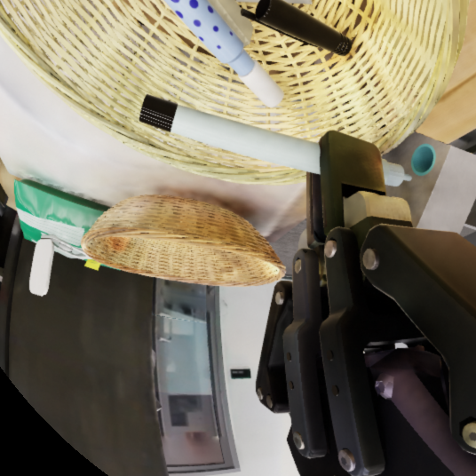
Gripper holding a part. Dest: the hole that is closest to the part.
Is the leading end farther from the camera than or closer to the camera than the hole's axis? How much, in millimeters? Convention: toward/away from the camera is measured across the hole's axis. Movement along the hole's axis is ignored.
Closer, 1 mm
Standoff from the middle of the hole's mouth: 4 mm
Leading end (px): (411, 178)
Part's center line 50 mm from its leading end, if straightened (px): (310, 150)
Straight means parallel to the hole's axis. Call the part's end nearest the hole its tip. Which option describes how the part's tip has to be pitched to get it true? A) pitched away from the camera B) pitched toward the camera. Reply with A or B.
A
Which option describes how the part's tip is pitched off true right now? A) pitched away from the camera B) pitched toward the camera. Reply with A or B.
B
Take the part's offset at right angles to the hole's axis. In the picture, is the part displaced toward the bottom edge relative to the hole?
Yes
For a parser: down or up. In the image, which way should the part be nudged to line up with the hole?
up
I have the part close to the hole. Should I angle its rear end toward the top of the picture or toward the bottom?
Top
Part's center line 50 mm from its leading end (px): (306, 155)
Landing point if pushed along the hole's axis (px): (418, 180)
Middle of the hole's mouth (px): (423, 159)
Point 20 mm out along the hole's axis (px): (390, 149)
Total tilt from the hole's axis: 3.7°
